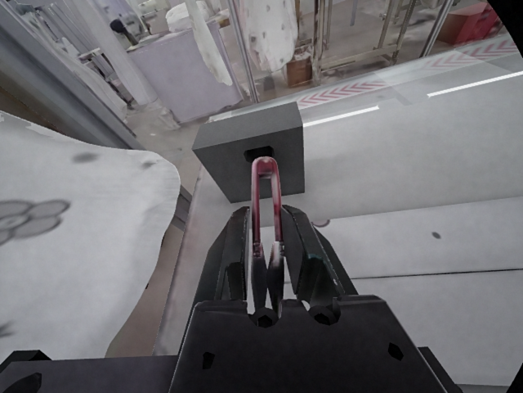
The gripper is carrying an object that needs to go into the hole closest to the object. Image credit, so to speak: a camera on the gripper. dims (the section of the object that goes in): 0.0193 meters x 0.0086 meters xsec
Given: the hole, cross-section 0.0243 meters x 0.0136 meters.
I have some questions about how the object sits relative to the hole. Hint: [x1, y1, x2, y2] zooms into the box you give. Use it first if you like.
[190, 130, 330, 270]
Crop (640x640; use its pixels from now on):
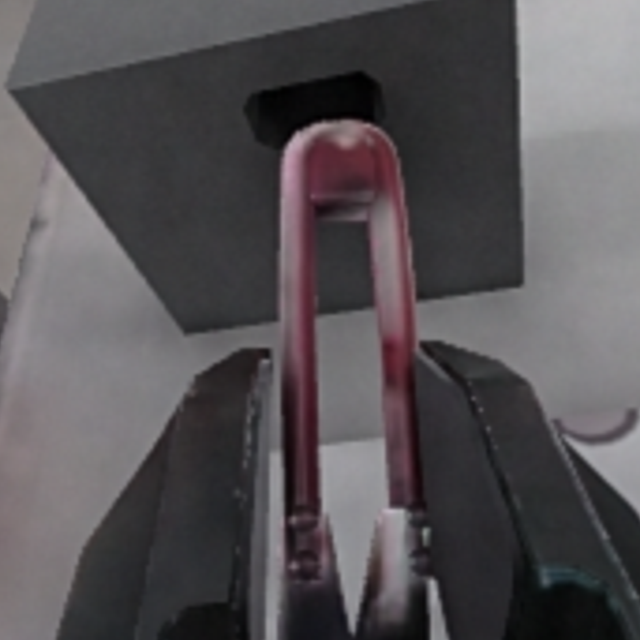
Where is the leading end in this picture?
x=339, y=129
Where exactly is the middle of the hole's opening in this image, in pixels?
x=315, y=112
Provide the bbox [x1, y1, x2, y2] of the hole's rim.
[243, 70, 386, 149]
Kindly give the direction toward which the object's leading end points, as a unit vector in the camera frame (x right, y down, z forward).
[-0.02, -0.91, 0.41]
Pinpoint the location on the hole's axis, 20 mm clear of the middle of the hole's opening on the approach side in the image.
x=315, y=195
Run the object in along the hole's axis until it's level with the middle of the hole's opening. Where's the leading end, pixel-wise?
x=338, y=99
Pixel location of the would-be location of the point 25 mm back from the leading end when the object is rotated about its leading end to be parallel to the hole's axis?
x=343, y=244
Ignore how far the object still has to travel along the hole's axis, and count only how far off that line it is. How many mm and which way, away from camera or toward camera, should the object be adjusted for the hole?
2.8 mm away from the camera.
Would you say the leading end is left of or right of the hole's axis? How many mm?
4.1 mm right
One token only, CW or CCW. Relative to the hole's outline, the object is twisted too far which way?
CW
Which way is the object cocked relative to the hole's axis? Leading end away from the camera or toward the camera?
toward
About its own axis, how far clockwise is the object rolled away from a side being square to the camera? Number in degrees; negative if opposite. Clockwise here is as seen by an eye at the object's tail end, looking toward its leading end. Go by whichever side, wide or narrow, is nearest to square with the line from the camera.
+3
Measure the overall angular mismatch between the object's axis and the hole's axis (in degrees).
11
